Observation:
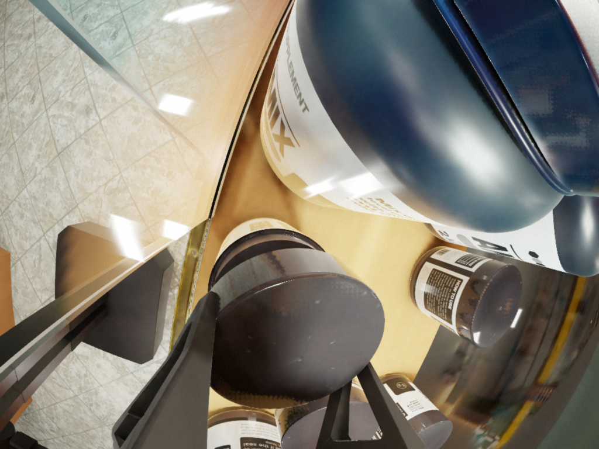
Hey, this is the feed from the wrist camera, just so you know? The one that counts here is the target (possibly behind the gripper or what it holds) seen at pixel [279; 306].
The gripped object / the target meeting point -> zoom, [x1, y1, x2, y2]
[170, 209, 410, 449]
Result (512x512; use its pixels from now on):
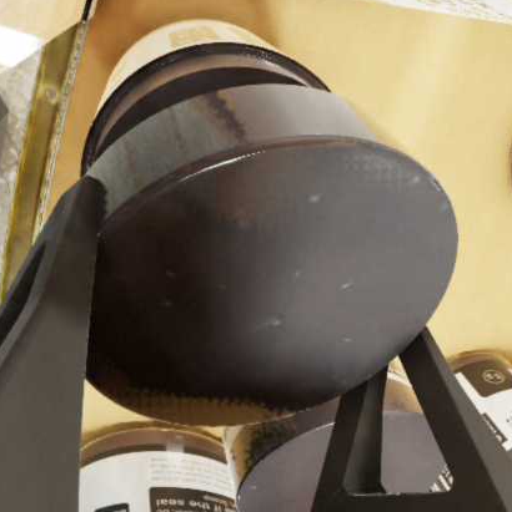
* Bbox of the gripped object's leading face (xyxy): [60, 82, 412, 362]
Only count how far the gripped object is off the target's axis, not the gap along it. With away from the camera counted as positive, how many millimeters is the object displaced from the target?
1 mm
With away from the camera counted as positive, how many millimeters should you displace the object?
-1 mm
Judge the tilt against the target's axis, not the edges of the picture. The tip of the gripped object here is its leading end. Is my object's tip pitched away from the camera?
No.
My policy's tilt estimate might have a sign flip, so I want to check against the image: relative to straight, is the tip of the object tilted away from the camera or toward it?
The tip is tilted toward the camera.
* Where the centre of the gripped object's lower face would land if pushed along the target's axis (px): (234, 212)
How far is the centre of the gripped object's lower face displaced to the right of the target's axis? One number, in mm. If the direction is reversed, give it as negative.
0
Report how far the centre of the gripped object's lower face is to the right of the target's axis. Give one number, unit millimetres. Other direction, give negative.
0
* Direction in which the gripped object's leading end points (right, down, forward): [-0.29, -0.33, 0.90]
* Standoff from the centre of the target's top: 23 mm
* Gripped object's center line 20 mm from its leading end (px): (270, 305)
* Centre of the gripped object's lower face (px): (247, 249)
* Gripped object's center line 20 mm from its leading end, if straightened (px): (263, 290)
